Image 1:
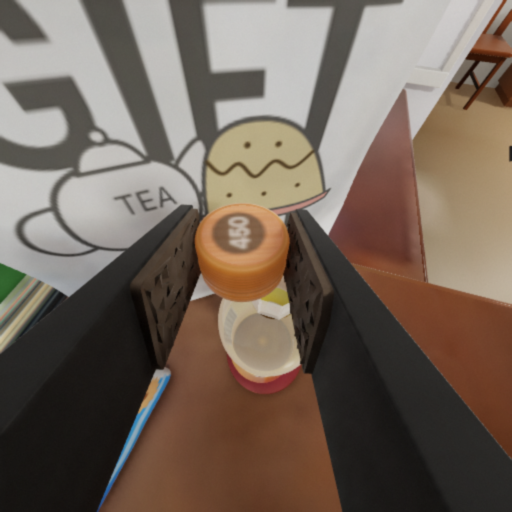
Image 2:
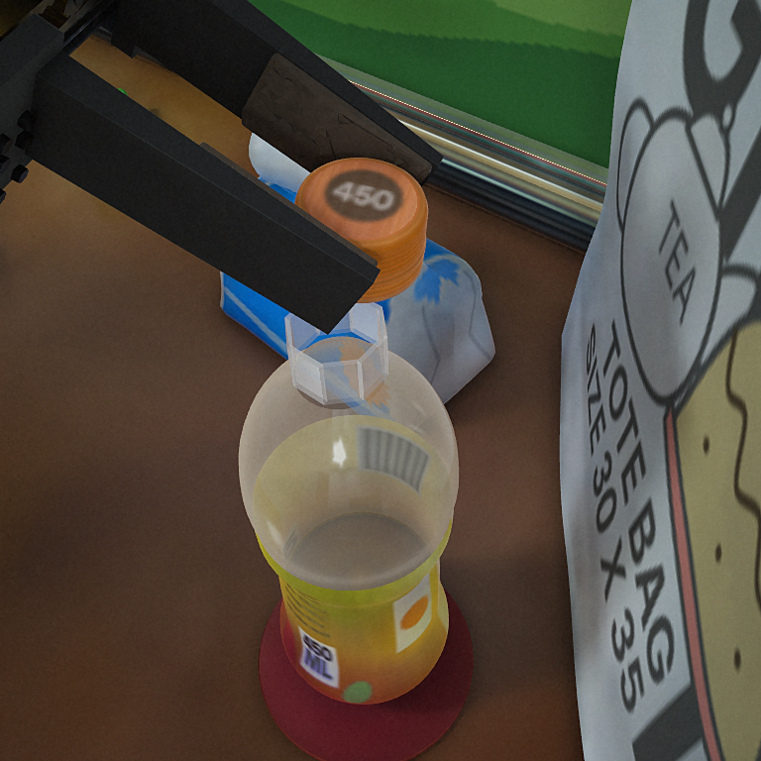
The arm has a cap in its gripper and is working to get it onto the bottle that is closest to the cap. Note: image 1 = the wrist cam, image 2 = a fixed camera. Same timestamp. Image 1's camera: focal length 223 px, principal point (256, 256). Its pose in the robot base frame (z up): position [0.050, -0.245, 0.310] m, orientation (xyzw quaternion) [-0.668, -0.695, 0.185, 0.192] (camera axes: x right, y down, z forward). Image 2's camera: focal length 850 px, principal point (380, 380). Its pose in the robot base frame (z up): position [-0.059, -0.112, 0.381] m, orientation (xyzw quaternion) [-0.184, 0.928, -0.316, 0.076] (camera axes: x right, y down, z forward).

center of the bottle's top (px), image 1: (278, 279)
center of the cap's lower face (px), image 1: (243, 264)
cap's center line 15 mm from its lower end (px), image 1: (242, 239)
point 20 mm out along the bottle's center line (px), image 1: (284, 255)
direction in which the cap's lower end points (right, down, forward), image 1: [-0.04, 0.59, 0.80]
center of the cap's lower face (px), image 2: (359, 255)
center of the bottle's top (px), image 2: (335, 327)
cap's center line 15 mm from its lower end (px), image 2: (361, 210)
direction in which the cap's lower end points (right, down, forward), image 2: [-0.06, 0.57, 0.82]
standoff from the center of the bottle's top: 11.3 mm
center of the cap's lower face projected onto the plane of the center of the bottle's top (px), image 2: (360, 287)
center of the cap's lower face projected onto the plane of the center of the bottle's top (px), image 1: (243, 277)
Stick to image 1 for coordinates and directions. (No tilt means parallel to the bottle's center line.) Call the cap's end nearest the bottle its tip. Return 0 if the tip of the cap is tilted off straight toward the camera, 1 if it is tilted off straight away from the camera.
0
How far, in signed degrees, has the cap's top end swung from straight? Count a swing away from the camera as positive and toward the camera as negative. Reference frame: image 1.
+6°
